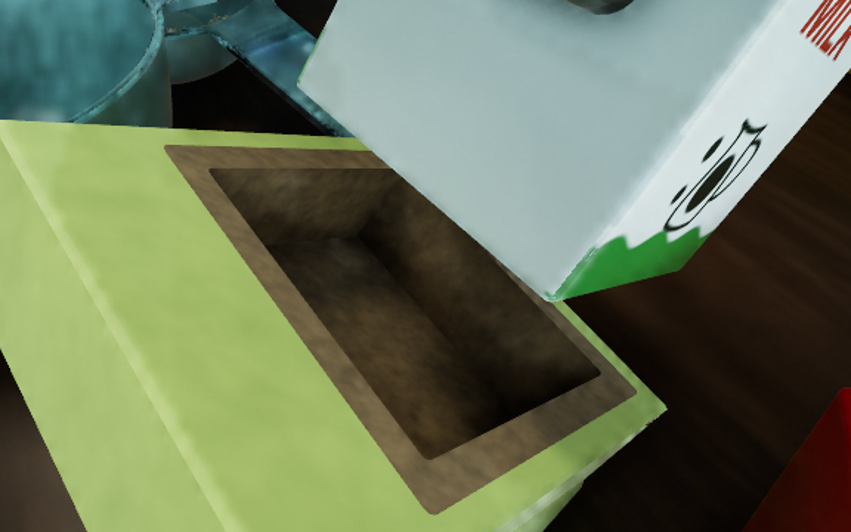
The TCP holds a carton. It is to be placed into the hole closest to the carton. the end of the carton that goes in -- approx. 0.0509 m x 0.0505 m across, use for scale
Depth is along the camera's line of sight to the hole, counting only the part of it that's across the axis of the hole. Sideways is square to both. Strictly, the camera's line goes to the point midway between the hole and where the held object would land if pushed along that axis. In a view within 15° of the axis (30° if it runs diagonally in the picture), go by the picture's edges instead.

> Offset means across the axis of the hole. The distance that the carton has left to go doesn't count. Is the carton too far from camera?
Yes
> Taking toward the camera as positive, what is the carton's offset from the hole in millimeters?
-8 mm
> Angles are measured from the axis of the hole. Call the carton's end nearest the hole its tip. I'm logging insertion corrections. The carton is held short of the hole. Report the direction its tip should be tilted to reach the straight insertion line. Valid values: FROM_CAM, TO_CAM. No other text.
FROM_CAM
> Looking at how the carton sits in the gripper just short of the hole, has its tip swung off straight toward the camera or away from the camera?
Its tip has swung 4° toward the camera.
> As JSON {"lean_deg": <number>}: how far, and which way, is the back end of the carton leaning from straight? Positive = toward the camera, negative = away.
{"lean_deg": -4}
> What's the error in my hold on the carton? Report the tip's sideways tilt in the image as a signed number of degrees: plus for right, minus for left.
5°
